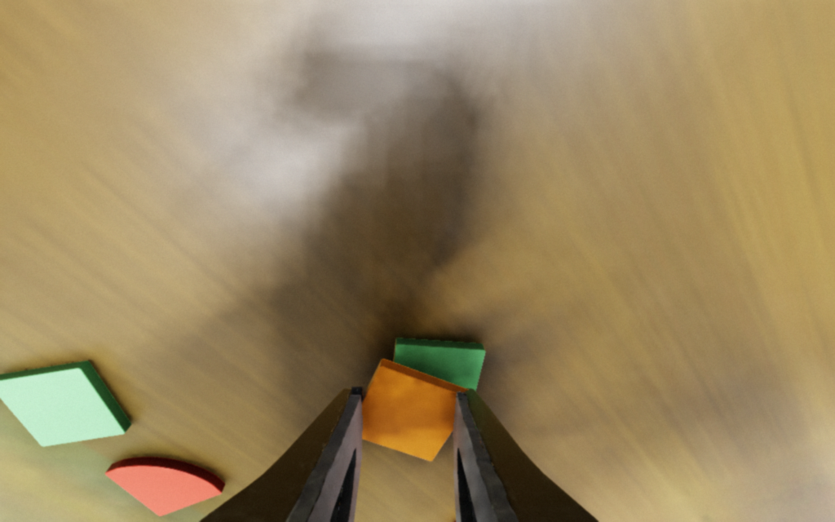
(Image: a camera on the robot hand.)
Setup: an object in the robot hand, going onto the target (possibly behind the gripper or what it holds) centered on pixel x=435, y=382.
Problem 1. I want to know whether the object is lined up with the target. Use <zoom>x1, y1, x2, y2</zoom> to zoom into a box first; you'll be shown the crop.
<zoom>300, 272, 550, 522</zoom>
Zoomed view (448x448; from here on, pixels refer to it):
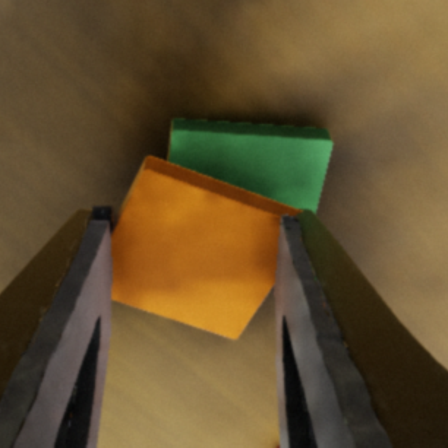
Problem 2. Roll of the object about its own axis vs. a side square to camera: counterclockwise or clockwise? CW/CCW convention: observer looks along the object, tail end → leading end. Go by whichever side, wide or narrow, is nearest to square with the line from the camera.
clockwise
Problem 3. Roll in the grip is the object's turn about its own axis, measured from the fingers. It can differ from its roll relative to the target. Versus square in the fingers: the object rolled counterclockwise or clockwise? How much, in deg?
22 degrees clockwise
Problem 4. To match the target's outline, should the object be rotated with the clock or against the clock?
against
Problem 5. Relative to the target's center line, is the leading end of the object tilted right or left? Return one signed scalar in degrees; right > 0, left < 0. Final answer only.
5
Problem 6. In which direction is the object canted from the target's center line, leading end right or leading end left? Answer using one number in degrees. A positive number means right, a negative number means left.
5
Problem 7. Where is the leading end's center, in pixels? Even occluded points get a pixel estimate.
x=194, y=243
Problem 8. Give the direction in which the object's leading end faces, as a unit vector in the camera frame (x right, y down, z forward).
[0.02, -0.41, 0.91]
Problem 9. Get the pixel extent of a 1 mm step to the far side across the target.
4.8
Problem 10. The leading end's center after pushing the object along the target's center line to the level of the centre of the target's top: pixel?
x=193, y=203
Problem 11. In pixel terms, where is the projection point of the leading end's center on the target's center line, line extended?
x=247, y=238
